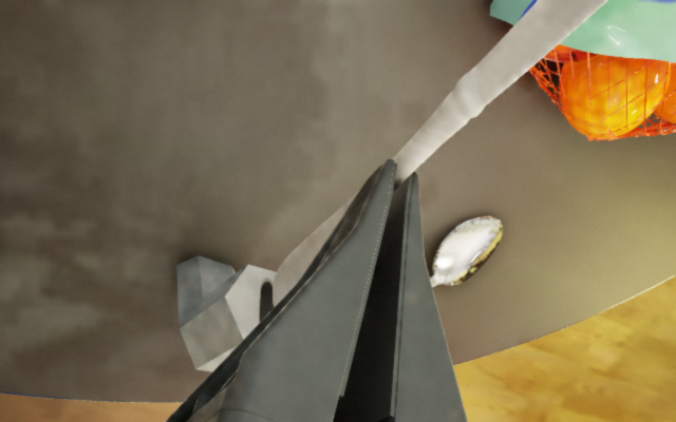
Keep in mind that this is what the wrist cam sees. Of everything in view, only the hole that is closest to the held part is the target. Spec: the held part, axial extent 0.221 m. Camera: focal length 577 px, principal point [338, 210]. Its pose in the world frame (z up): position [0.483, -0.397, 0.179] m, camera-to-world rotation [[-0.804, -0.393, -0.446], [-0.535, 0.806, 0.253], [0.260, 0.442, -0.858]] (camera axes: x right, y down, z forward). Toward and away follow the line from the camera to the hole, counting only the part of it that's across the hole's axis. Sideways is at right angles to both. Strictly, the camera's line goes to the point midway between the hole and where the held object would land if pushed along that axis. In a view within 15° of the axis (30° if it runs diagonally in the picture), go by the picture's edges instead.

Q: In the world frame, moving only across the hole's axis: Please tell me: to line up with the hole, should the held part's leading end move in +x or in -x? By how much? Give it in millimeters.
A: 4.1 mm -x
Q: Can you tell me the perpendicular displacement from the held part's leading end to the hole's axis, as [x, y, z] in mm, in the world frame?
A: [-4.1, -1.5, -2.2]
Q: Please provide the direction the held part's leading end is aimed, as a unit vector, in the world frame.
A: [-0.12, 0.87, -0.48]
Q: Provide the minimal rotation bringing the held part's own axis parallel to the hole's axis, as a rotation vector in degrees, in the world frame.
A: [-4, -4, -6]
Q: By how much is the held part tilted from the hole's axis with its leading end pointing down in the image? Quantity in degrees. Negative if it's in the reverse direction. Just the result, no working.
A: 8
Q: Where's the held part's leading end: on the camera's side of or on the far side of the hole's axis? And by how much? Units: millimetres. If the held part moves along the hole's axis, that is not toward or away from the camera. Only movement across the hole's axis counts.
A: 4.7 mm to the camera's side
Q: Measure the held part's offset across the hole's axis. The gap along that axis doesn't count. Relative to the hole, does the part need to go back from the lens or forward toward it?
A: Back from the lens, 4.7 mm.
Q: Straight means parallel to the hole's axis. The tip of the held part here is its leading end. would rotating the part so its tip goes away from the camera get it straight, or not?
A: no
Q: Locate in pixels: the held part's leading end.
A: [275, 297]
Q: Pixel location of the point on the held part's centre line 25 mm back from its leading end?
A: [304, 266]
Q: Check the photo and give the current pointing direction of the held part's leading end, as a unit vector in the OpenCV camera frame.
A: [-0.49, 0.54, 0.69]
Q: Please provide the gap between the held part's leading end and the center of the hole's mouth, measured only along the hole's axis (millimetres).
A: 14.0
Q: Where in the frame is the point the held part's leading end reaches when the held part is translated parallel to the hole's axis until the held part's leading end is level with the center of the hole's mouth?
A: [257, 308]
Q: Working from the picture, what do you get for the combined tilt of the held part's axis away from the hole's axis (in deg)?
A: 8
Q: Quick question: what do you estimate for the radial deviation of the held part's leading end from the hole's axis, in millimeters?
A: 4.8
